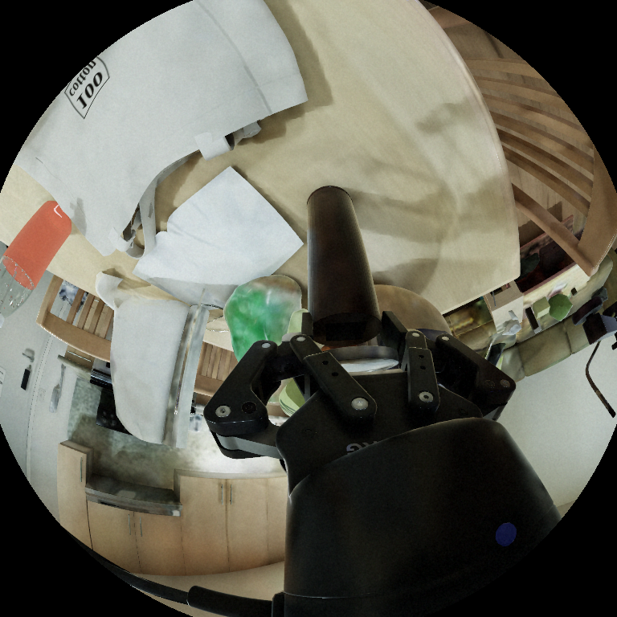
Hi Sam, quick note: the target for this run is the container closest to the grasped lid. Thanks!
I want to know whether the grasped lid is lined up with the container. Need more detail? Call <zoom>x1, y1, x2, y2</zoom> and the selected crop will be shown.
<zoom>250, 230, 420, 400</zoom>
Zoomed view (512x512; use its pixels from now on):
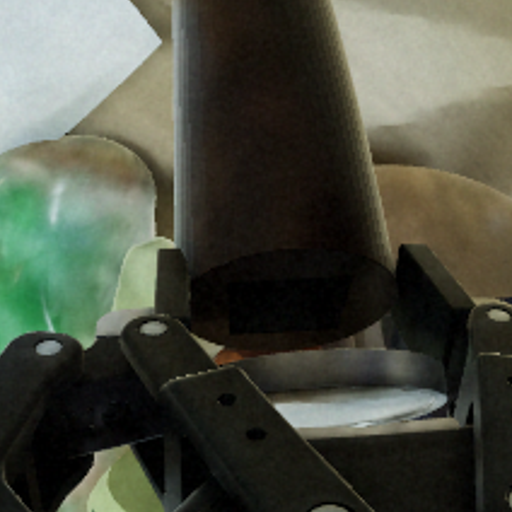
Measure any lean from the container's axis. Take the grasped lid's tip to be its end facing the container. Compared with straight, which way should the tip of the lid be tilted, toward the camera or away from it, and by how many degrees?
Away from the camera, 8°
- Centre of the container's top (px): (287, 307)
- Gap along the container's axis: 23 mm
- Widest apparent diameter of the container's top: 225 px
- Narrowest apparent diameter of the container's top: 101 px
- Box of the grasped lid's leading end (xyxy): [183, 347, 444, 407]
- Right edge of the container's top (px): (398, 294)
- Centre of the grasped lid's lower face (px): (313, 383)
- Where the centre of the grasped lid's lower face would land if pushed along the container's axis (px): (303, 287)
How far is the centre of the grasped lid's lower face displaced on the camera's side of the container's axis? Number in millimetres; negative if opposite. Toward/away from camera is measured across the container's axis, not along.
+9
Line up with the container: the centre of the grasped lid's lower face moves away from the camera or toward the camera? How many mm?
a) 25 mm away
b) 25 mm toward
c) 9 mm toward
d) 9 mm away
d
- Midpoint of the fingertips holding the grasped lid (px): (290, 275)
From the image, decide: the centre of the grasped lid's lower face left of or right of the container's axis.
Right
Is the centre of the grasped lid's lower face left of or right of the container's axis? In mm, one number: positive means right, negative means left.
+4
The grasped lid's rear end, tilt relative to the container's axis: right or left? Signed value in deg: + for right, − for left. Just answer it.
-2
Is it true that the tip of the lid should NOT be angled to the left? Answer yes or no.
no
